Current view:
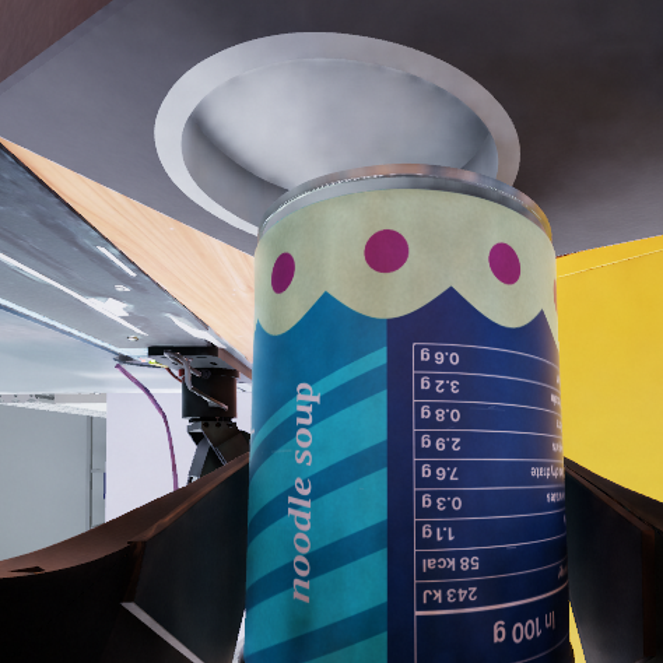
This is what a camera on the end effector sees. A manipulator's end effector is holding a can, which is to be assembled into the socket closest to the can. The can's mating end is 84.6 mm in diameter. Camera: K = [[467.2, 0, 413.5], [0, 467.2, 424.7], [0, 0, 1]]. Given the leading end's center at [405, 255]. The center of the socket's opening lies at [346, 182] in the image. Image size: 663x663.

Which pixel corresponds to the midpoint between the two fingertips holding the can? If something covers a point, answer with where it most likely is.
[406, 450]
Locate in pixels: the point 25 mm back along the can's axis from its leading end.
[405, 337]
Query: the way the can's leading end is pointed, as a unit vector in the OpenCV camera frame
[0.00, -0.99, 0.10]
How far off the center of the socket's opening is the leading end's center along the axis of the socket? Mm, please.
20 mm
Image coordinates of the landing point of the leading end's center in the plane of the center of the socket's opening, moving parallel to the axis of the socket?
[403, 191]
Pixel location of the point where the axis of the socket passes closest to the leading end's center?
[348, 249]
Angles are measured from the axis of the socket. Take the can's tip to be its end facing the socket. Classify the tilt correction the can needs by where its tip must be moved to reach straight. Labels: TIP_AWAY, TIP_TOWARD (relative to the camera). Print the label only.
TIP_TOWARD
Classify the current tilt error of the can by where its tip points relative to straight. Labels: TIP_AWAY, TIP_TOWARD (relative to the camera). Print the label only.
TIP_AWAY
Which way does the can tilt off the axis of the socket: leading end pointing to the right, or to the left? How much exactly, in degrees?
1° right
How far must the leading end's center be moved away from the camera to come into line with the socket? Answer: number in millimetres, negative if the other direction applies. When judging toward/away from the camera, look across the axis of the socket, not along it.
-4
